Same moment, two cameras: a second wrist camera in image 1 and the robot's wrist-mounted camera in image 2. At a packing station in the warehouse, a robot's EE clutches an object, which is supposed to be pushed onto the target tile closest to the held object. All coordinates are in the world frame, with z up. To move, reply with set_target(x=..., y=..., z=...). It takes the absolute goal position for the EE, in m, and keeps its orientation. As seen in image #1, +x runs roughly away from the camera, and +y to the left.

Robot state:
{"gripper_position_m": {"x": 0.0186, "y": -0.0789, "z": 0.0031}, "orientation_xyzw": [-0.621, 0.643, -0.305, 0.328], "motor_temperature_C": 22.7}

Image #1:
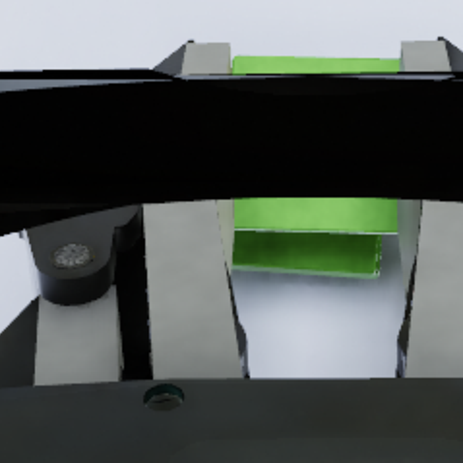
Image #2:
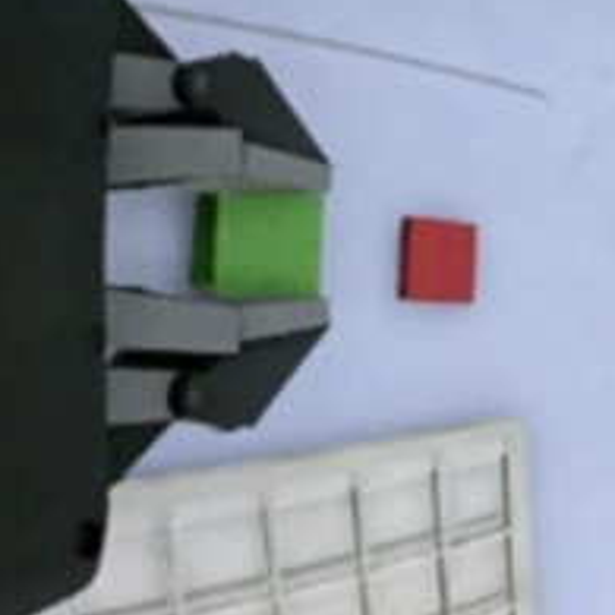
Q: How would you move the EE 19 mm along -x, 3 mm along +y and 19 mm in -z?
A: set_target(x=-0.0004, y=-0.0759, z=-0.0159)

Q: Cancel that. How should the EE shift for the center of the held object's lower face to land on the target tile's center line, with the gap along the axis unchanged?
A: set_target(x=0.0187, y=-0.0756, z=0.0031)
